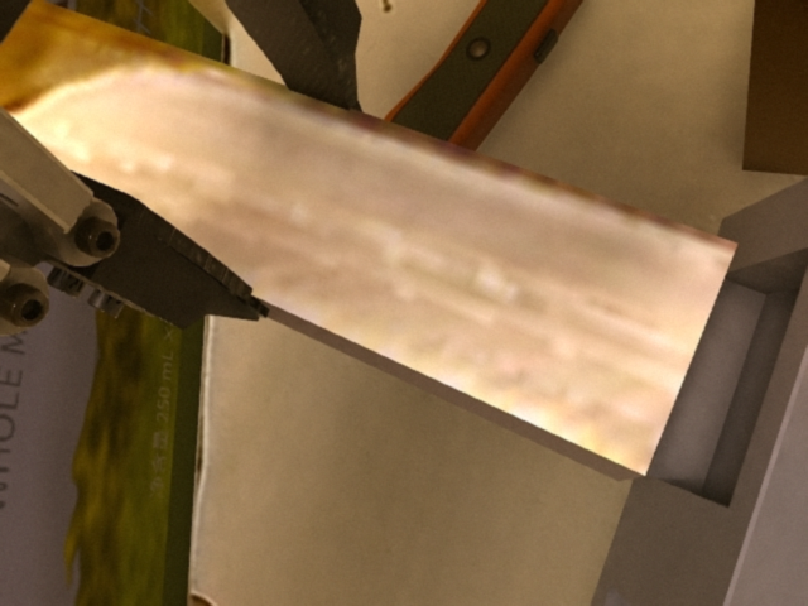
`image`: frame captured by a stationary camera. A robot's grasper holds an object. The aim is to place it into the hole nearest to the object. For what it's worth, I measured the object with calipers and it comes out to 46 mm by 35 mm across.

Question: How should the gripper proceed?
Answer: Tilt the object's tail end 14° nearer to the camera, pivoting on its leading end. Turn it 6° clockwise, as seen from its tail end. Shift the object 3 mm toward the top of the picture and 1 mm further from the camera. Then slide it straight in.
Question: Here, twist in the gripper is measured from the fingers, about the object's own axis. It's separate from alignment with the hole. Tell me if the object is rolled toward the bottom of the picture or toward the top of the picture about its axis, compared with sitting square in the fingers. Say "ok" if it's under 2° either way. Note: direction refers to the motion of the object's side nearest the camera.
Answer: ok
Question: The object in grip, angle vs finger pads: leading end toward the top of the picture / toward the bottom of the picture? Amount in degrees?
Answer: 0°
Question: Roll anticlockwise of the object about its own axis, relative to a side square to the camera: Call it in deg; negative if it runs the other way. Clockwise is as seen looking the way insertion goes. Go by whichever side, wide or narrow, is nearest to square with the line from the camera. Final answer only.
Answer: 14
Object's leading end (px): [673, 373]
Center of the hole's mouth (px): [721, 374]
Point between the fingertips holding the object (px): [302, 226]
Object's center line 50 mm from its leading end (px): [449, 281]
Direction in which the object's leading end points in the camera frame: [0.88, 0.38, -0.27]
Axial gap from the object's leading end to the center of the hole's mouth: 9 mm
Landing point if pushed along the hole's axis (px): [717, 390]
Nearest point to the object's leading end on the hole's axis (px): [677, 357]
